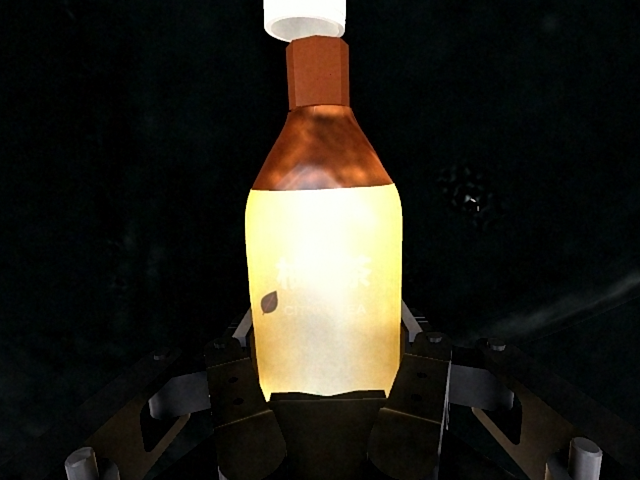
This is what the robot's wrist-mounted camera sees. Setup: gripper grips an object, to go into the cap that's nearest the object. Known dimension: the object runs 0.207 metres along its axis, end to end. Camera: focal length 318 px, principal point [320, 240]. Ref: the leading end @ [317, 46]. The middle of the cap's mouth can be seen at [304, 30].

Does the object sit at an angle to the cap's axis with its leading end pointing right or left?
Left
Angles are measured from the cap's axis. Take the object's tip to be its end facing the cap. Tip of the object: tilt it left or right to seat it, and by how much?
Right by 4°
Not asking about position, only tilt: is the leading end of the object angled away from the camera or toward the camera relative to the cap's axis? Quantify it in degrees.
Away, 1°
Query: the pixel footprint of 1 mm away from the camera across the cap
1.0
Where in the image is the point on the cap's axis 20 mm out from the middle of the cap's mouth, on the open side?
[304, 90]
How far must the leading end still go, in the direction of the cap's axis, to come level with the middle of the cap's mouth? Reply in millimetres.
4.5 mm
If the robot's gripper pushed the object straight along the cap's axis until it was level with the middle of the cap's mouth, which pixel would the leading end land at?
[317, 33]
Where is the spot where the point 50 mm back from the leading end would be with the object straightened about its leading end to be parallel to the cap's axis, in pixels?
[314, 182]
